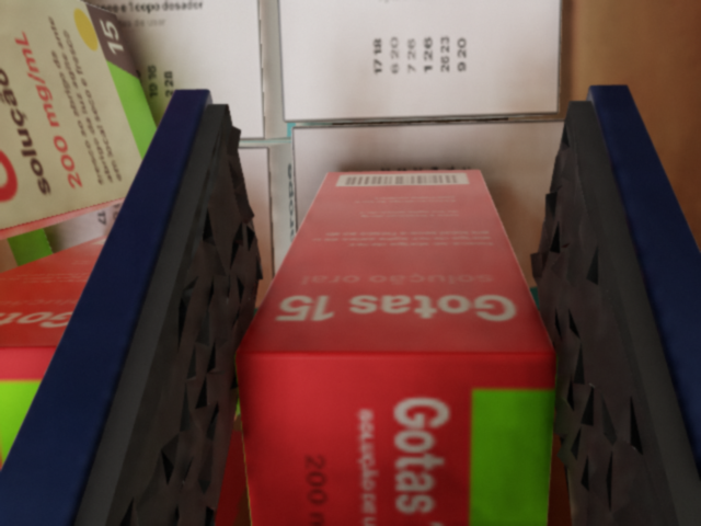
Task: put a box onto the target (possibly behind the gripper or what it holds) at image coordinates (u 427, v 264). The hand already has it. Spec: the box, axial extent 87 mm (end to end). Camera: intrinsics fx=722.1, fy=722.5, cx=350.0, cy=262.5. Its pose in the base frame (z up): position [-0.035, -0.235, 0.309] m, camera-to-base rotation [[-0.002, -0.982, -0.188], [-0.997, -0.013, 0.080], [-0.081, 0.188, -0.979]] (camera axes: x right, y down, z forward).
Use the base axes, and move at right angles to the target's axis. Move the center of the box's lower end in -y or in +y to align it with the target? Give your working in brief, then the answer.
Move right ≈ 5.5 mm, along [0.00, -1.00, 0.00]
Move down in the image ≈ 2.7 mm, along [-1.00, 0.00, 0.00]
y: 5.5 × -1.0 + 2.7 × 0.0 = -5.5 mm
So: -y
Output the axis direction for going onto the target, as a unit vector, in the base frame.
[0.00, 0.00, -1.00]
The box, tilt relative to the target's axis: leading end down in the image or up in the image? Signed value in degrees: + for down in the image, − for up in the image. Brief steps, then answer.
Leading end at (403, 256)
50 mm back along its center line: (400, 358)
If it were straight, that would be at (401, 314)
The difference has a component of 45.8 px down in the image
At about 6.11 px/mm, that's 45.8 / 6.11 = 7.5 mm
Its back end leans asin(7.5 / 50) = 9° that way, so its leading end points up in the image
So: -9
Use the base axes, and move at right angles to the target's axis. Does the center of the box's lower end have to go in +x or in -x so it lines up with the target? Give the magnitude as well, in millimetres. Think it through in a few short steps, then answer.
Move right ≈ 5.5 mm, along [0.00, -1.00, 0.00]
Move down in the image ≈ 2.7 mm, along [-1.00, 0.00, 0.00]
x: 5.5 × 0.0 + 2.7 × -1.0 = -2.7 mm
So: -x, 2.7 mm
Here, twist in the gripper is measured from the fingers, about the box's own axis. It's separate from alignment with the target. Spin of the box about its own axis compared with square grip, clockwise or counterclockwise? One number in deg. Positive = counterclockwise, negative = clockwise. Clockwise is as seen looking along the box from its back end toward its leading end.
1
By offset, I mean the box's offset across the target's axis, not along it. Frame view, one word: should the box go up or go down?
down
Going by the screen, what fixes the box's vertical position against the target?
Bring it lower
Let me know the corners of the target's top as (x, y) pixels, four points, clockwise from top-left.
(289, 125), (568, 117), (560, 398), (301, 397)
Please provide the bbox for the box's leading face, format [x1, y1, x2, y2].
[326, 168, 480, 336]
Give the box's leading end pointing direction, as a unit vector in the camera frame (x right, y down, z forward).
[0.08, -0.33, 0.94]
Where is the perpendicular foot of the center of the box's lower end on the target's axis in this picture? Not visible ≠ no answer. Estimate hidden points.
(428, 269)
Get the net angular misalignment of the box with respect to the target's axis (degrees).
9°
